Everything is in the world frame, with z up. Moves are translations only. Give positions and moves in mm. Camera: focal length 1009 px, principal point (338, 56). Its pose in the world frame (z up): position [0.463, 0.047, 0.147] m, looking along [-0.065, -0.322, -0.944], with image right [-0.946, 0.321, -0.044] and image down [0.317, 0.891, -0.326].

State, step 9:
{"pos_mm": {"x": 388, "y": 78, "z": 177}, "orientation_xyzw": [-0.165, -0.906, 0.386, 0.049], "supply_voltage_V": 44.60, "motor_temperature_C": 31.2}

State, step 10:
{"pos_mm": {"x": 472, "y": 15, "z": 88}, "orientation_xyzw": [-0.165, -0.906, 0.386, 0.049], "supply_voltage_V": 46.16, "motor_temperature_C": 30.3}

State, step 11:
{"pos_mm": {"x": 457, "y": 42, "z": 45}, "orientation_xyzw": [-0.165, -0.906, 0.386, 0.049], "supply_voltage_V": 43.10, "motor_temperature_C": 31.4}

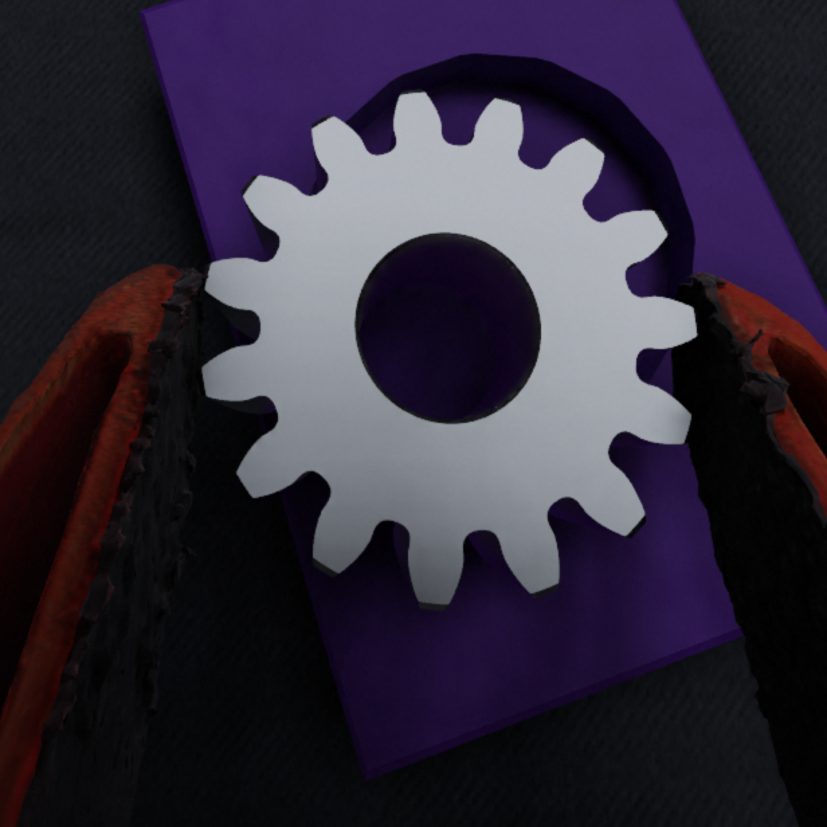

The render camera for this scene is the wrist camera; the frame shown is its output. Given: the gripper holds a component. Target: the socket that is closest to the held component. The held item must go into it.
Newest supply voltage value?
43.10 V
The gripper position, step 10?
{"x": 472, "y": 15, "z": 88}
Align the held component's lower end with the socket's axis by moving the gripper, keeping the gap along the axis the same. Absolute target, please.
{"x": 444, "y": 32, "z": 45}
